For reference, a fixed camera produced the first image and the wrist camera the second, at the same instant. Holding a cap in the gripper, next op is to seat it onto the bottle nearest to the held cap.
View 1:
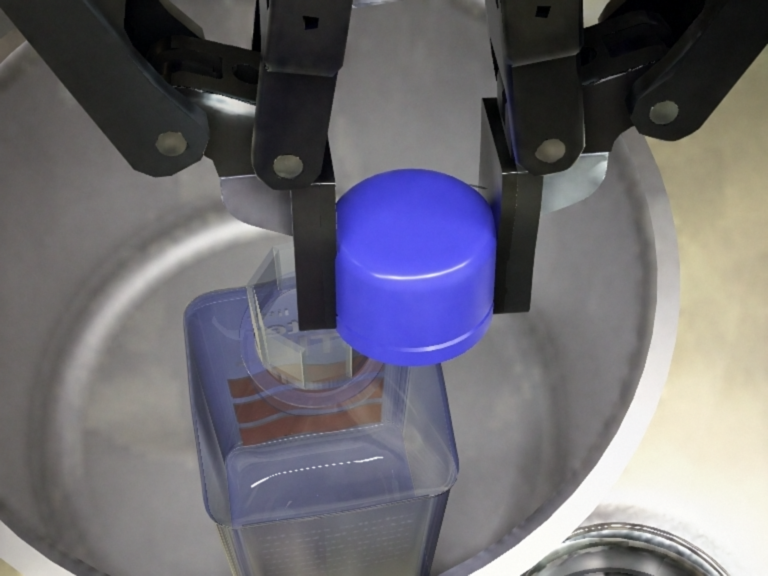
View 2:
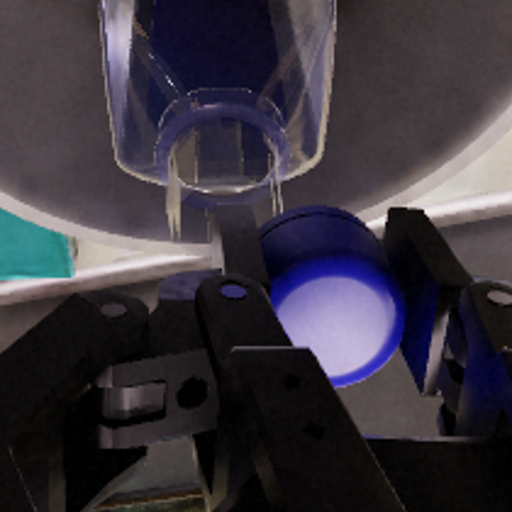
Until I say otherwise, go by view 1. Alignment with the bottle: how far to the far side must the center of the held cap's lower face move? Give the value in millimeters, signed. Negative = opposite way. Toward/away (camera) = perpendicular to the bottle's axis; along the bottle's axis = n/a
+5.4

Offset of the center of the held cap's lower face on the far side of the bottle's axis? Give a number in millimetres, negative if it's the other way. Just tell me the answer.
-5.4

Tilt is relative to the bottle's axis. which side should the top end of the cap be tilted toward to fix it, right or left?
right

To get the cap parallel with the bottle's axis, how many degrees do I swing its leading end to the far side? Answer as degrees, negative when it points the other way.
+18
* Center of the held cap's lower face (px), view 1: [411, 303]
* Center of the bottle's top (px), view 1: [311, 293]
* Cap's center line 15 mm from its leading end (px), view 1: [411, 247]
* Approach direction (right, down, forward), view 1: [-0.02, 0.43, 0.90]
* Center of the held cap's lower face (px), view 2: [311, 273]
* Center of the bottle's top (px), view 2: [225, 220]
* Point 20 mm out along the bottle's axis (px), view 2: [229, 288]
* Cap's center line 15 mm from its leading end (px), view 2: [323, 307]
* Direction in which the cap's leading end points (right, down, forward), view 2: [-0.03, -0.37, 0.93]
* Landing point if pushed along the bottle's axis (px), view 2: [307, 247]
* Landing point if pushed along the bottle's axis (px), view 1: [409, 319]

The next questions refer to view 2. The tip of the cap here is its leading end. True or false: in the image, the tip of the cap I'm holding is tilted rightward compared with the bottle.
False

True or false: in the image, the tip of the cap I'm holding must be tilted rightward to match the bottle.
True
